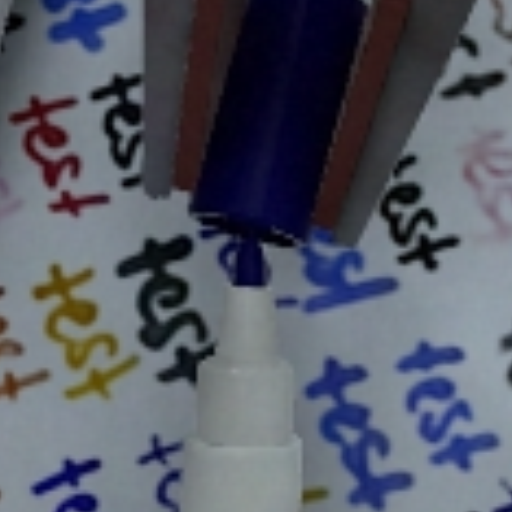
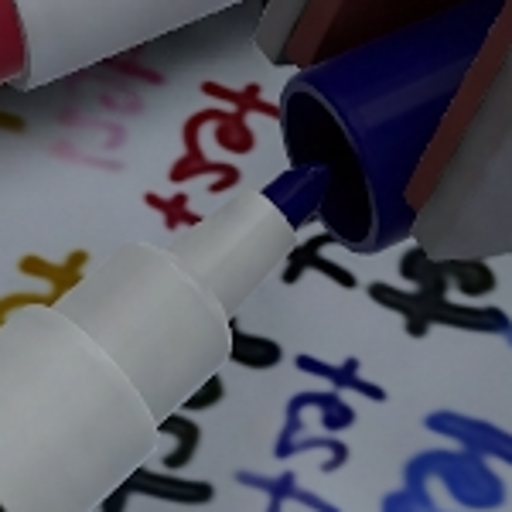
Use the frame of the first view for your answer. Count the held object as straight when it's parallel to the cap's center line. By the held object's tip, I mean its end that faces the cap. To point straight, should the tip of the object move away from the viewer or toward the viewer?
away
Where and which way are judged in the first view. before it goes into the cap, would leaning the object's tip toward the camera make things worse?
yes
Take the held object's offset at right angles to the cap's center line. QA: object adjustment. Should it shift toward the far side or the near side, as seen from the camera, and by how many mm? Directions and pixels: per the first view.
Far side, 1 mm
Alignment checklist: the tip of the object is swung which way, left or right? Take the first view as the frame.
left
